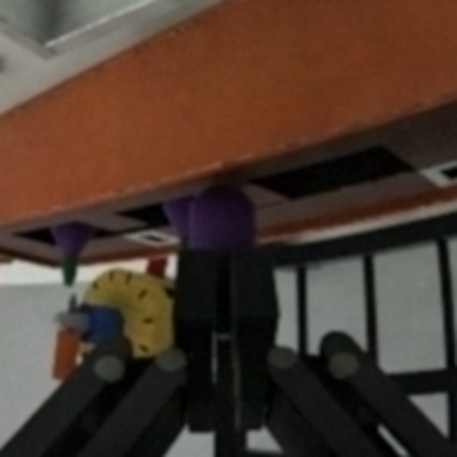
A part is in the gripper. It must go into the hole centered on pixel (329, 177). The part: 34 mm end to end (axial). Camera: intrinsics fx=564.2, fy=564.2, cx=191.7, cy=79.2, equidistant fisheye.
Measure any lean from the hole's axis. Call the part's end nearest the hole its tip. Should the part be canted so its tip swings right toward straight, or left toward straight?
Right

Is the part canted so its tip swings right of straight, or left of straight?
Left

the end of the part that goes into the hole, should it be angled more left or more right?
right

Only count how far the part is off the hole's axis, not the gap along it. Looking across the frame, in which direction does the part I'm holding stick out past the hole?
To the left.

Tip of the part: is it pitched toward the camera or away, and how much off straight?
Away, 12°

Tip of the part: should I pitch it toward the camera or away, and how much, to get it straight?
Toward, 12°

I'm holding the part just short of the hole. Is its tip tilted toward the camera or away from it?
Away from the camera.
